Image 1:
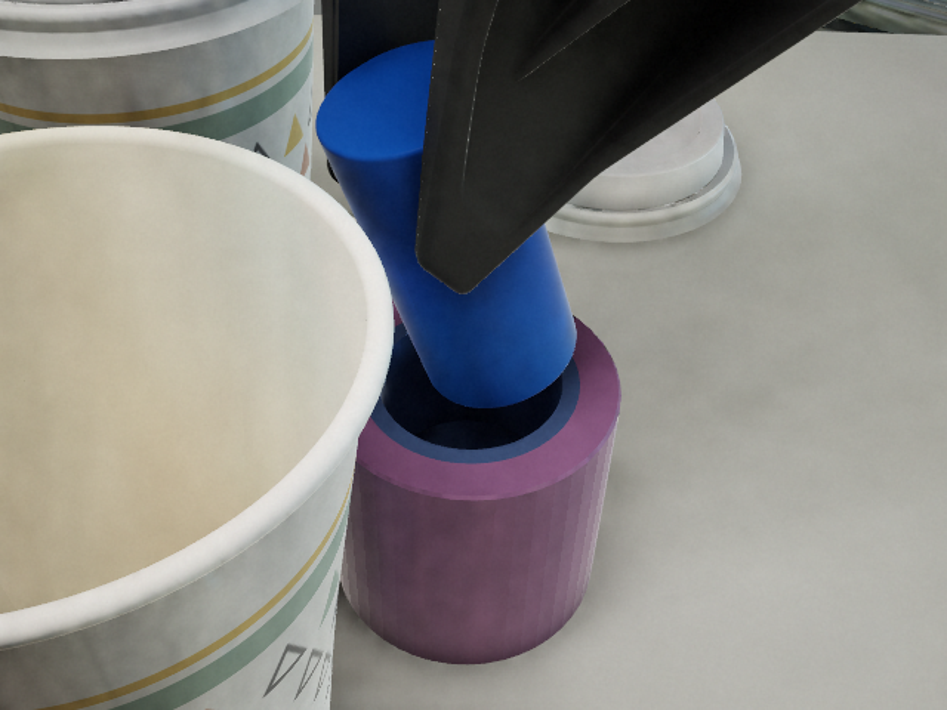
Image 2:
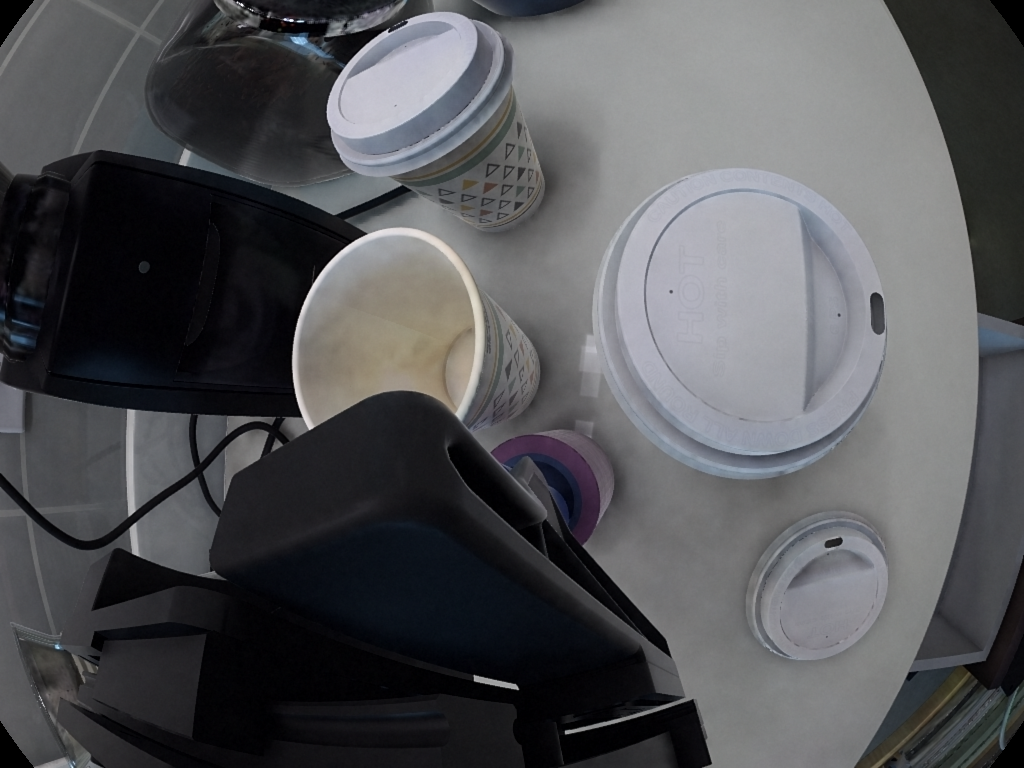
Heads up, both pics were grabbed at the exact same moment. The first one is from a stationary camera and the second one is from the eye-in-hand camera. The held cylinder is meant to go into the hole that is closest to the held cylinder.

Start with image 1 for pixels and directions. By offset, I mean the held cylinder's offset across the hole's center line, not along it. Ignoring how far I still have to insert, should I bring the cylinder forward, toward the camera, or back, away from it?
I should bring it forward.

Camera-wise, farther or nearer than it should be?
Farther

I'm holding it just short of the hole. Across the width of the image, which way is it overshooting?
To the right.

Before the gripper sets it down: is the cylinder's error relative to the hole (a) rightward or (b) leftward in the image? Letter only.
a

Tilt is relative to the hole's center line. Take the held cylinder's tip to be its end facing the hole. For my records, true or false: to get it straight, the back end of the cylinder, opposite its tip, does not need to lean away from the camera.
False

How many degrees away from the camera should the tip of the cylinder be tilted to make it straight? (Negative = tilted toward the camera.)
-4.5°

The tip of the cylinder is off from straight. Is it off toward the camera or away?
away

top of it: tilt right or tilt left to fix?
right

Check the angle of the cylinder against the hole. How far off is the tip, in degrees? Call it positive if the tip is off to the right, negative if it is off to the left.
+16.5°
